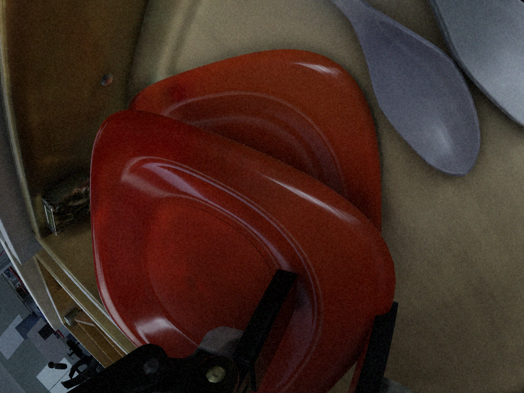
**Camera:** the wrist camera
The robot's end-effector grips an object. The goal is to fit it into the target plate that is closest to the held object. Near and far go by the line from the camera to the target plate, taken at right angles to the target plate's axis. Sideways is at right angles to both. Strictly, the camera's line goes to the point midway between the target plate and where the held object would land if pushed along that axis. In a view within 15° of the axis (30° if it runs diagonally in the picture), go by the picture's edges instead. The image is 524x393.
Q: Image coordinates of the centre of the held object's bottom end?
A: [203, 285]
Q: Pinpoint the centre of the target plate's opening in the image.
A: [237, 207]
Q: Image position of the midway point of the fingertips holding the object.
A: [334, 301]
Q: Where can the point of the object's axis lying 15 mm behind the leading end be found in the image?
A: [183, 300]
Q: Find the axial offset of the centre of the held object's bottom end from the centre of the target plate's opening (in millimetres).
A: 47.4 mm
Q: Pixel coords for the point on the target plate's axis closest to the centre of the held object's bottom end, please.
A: [182, 257]
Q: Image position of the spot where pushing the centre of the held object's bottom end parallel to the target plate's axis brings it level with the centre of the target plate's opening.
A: [254, 231]
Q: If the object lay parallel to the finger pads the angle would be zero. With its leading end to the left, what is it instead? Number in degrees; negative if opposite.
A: -7
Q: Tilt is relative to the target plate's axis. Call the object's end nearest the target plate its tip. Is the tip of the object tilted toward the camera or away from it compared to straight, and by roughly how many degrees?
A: Away from the camera, 11°
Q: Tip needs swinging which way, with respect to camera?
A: Toward the camera.
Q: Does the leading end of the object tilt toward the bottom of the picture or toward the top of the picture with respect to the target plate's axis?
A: Down
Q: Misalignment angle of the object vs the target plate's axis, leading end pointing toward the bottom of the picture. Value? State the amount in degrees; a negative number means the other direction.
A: 8
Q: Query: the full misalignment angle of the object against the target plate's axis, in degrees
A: 14°
